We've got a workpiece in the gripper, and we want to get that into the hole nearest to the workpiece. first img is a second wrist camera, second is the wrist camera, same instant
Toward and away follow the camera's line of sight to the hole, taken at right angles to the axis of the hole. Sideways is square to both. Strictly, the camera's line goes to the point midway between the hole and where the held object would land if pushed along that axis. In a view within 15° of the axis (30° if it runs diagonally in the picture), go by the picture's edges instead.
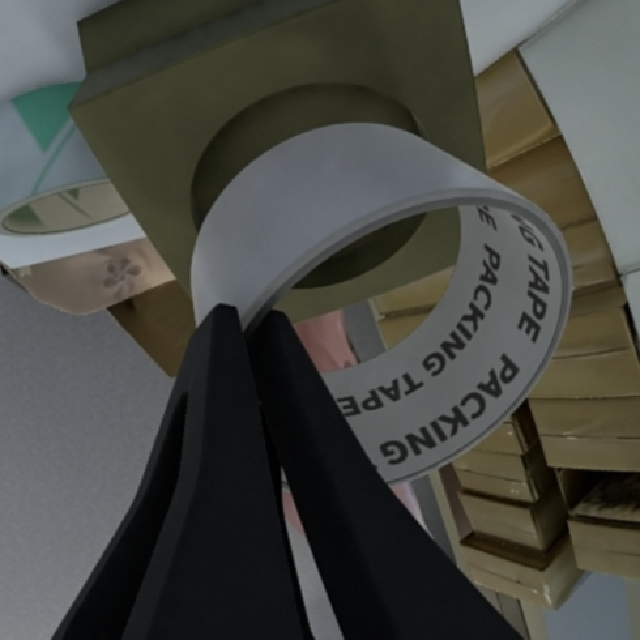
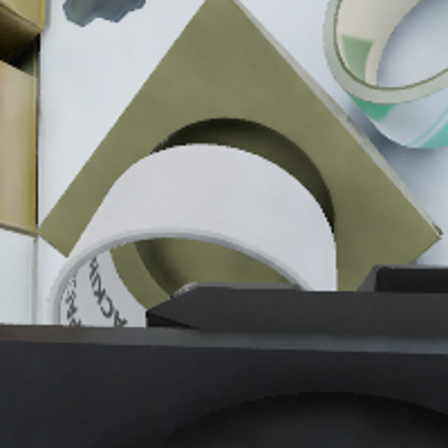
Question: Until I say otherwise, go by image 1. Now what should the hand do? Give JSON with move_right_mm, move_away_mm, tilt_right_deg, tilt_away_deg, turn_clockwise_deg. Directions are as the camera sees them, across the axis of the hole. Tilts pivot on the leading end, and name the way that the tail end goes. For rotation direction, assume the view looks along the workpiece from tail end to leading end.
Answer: {"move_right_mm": -0.6, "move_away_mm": 0.6, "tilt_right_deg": -10, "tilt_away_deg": 11, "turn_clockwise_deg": 0}
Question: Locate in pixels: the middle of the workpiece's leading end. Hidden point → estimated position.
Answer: x=342, y=268
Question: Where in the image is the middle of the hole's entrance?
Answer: x=318, y=200
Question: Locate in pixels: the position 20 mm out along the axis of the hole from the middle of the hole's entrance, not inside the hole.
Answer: x=330, y=239
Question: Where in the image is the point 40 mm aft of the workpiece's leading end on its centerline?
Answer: x=404, y=359
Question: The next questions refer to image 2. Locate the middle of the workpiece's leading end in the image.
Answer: x=218, y=261
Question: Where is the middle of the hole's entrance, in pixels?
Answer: x=232, y=230
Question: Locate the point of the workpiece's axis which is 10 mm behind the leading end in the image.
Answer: x=214, y=278
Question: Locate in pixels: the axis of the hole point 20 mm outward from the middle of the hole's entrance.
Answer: x=224, y=246
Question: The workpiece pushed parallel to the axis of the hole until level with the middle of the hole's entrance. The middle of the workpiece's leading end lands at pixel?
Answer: x=232, y=232
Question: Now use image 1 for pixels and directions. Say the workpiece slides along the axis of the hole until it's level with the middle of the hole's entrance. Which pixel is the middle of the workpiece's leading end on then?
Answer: x=319, y=198
